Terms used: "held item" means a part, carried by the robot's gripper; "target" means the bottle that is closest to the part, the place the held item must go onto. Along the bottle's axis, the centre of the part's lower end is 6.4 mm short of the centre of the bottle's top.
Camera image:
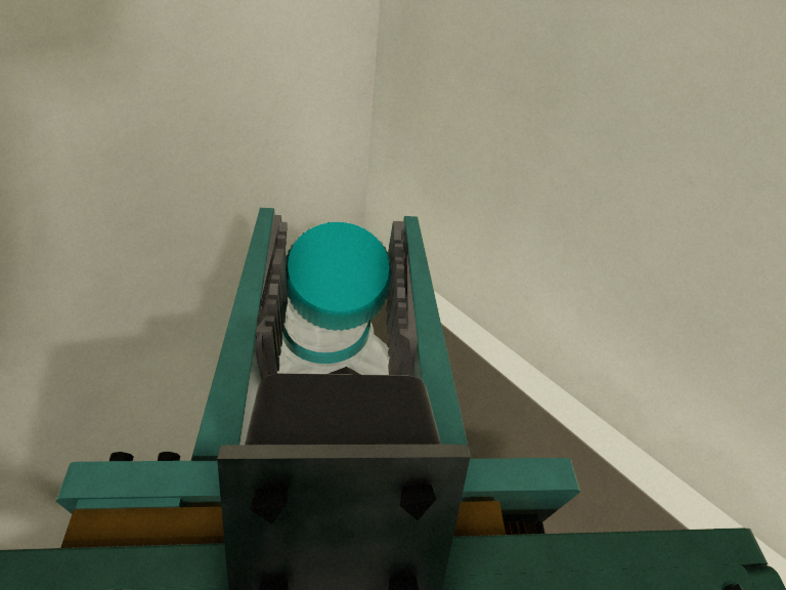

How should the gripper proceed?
Swing the part's top 19° away from the camera, pivoting on its lower end. Move the part 3.6 mm left. Then slide it straight on.
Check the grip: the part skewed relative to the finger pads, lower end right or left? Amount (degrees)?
0°
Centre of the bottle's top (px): [326, 297]
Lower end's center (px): [338, 282]
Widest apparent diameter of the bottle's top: 88 px
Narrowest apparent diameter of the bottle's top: 63 px
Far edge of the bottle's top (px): [326, 266]
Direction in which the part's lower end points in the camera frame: [-0.13, 0.41, 0.90]
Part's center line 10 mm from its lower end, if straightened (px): [338, 258]
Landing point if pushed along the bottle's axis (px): [337, 296]
